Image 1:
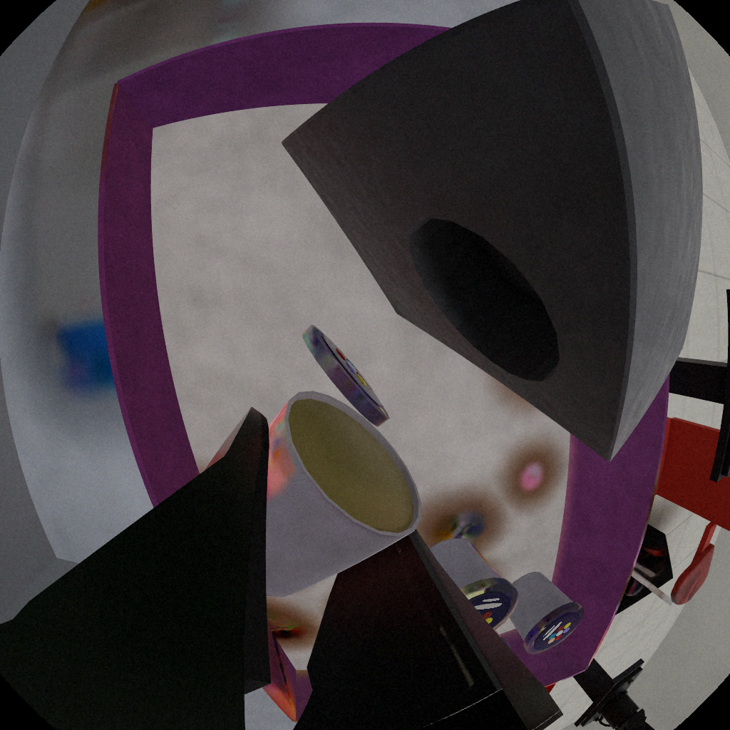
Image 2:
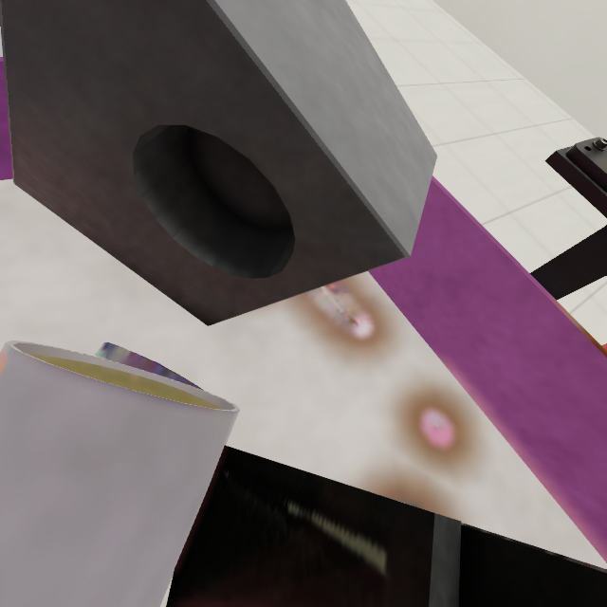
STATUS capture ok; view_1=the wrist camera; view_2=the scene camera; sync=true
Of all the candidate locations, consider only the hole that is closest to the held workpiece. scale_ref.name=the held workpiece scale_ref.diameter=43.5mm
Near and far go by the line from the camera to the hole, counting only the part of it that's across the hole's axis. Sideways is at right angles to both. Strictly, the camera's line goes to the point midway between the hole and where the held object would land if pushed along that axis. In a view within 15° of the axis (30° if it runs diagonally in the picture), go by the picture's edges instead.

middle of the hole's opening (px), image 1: (477, 305)
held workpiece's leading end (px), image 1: (359, 457)
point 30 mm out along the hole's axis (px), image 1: (386, 386)
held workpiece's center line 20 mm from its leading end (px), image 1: (310, 500)
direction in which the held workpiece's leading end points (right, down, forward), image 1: [0.67, -0.69, -0.25]
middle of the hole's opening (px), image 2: (213, 217)
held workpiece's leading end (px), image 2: (139, 377)
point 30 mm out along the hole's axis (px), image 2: (146, 296)
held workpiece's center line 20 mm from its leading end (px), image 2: (92, 479)
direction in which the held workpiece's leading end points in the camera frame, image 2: [0.30, -0.91, 0.27]
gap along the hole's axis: 46 mm
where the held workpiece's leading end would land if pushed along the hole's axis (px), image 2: (243, 234)
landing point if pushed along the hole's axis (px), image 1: (496, 335)

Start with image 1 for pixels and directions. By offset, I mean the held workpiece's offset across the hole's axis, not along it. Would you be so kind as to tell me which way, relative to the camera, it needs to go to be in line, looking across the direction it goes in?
Toward the camera

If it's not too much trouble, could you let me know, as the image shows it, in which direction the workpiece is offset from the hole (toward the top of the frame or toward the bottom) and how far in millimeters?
Toward the bottom of the frame, 9 mm

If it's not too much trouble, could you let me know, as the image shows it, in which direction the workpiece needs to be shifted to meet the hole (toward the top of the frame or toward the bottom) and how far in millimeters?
Toward the top of the frame, 9 mm

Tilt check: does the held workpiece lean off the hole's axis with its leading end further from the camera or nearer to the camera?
nearer

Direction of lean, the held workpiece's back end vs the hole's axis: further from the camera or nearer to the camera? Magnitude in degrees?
17 deg further

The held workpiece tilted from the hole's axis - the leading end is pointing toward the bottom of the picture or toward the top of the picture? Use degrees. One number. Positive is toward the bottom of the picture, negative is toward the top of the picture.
-2

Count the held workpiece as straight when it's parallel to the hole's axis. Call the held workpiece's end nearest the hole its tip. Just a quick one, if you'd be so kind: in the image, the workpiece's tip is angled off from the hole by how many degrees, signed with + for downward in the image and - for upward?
-2°

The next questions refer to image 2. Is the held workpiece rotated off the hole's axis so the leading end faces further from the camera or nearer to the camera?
nearer

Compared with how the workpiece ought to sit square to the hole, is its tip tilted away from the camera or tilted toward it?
Toward it
